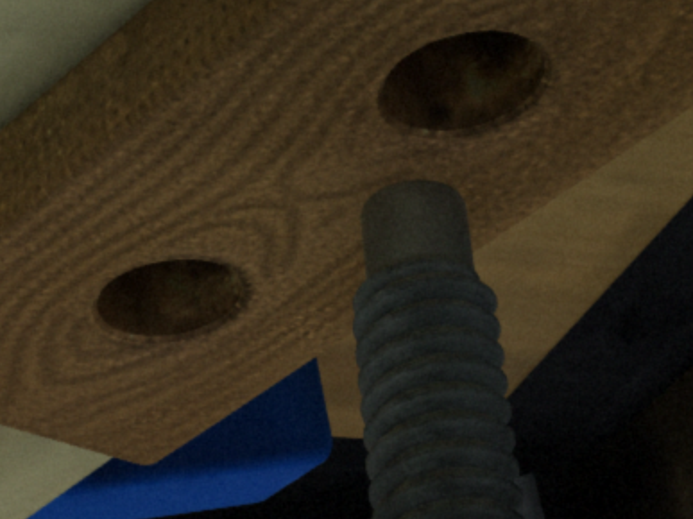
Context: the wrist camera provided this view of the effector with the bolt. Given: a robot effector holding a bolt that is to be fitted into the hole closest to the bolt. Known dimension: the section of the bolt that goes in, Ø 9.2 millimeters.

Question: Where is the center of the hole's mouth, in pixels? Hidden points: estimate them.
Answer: [464, 86]
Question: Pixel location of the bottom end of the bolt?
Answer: [412, 206]
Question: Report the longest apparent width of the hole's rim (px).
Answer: 166
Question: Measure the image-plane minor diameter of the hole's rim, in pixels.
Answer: 94
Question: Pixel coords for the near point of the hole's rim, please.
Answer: [454, 38]
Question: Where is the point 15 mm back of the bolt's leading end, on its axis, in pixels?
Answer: [430, 367]
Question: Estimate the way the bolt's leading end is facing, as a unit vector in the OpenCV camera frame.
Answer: [-0.01, -0.85, 0.53]
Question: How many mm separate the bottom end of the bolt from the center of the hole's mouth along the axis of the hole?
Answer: 7.8 mm
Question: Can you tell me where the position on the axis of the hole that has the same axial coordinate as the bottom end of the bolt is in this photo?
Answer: [484, 165]
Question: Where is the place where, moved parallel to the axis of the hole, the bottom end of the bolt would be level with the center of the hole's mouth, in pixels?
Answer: [394, 127]
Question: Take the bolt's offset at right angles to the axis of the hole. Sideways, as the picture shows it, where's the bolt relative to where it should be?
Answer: Too far left
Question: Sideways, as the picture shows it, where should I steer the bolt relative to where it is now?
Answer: Further right
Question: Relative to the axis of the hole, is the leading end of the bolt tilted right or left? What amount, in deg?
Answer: 5° right
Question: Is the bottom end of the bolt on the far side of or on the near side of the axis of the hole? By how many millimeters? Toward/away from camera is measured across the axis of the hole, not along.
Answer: 3.3 mm to the far side
